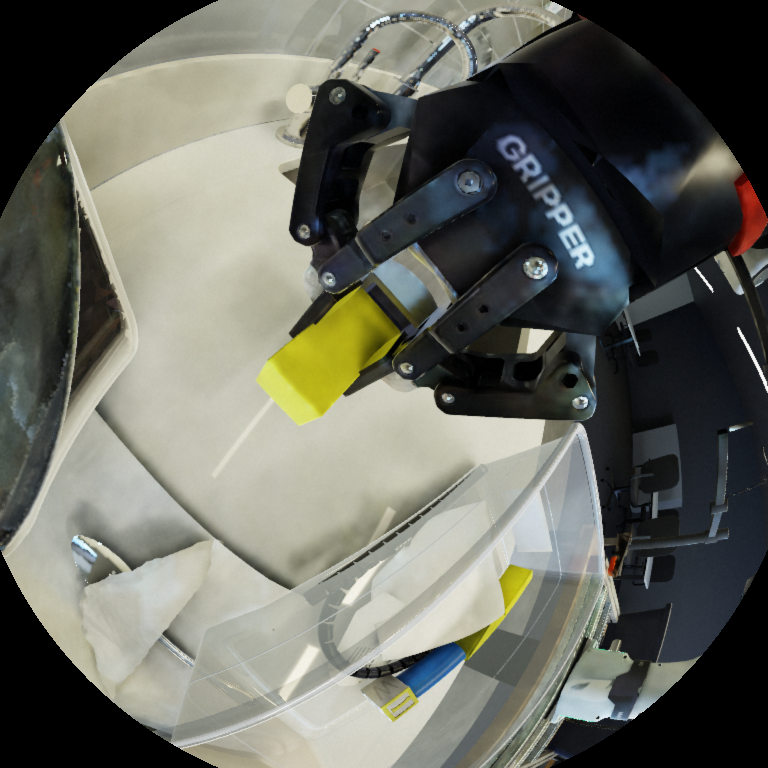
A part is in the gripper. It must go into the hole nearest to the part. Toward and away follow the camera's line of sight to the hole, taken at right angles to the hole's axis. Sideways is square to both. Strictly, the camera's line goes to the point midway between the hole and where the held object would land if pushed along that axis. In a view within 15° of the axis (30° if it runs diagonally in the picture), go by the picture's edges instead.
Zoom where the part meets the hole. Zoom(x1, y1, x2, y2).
zoom(270, 240, 460, 430)
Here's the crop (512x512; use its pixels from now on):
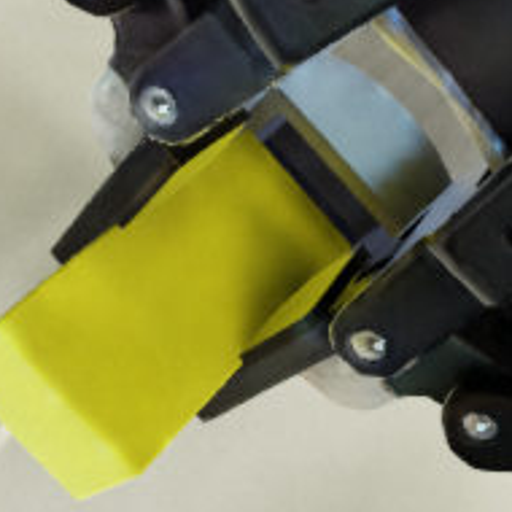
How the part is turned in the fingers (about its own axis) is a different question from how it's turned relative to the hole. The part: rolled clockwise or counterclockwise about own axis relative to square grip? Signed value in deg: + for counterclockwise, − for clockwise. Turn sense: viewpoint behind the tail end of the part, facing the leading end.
1
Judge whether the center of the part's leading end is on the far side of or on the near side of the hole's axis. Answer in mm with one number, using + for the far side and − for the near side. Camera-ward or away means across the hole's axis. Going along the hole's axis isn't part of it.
7
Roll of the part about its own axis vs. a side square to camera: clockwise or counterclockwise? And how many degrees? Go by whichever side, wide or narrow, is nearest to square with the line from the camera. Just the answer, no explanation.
1° clockwise
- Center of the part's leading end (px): [260, 218]
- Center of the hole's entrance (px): [291, 213]
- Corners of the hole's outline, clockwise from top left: [277, 108], [395, 241], [303, 302], [201, 190]
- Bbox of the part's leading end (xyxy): [178, 123, 354, 301]
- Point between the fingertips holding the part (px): [156, 310]
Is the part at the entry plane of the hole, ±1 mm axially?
Yes
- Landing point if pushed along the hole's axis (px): [261, 218]
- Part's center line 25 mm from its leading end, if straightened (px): [180, 291]
